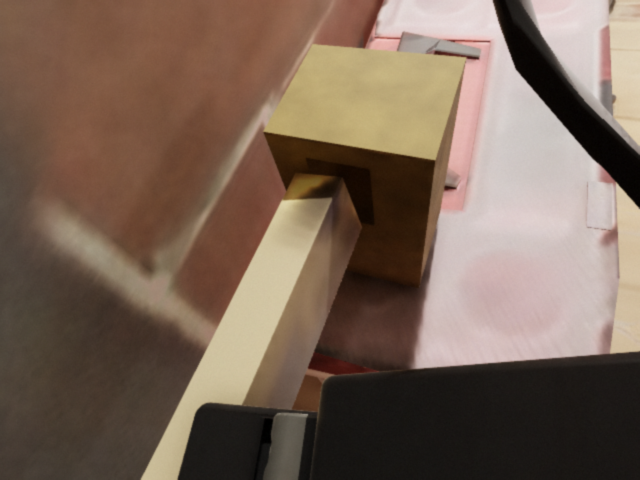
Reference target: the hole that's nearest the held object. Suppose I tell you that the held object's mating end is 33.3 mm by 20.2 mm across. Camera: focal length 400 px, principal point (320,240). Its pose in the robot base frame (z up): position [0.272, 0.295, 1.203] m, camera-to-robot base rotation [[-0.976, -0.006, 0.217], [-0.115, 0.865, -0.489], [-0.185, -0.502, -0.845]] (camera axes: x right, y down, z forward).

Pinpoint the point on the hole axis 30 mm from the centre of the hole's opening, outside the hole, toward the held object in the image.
(316,256)
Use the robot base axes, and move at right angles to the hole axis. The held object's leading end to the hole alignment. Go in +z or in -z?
+z
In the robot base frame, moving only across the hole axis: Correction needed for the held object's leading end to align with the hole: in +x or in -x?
-x
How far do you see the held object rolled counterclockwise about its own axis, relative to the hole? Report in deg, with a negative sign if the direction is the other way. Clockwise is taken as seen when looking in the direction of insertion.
10
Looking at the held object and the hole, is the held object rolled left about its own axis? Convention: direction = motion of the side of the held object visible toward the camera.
yes
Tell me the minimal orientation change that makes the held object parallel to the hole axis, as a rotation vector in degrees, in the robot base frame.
[-1, 0, 1]
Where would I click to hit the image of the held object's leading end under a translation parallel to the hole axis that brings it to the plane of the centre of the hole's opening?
(333,194)
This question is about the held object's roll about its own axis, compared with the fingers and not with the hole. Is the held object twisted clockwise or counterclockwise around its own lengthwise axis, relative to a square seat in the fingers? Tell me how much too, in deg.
0 degrees
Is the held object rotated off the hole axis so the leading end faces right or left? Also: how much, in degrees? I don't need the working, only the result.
1 degree right
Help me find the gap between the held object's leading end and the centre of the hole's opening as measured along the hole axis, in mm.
3.4
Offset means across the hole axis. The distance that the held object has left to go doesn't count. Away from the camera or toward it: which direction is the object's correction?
Toward the camera.
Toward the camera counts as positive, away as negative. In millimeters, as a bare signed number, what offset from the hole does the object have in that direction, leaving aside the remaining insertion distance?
-3.0
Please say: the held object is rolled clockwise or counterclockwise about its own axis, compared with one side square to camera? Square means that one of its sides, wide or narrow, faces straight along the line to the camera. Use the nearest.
counterclockwise
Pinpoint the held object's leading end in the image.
(331,201)
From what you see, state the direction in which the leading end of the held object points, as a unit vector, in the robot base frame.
[-0.26, -0.97, -0.01]
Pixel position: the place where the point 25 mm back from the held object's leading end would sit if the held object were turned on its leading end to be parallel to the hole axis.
(309,252)
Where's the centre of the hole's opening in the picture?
(342,194)
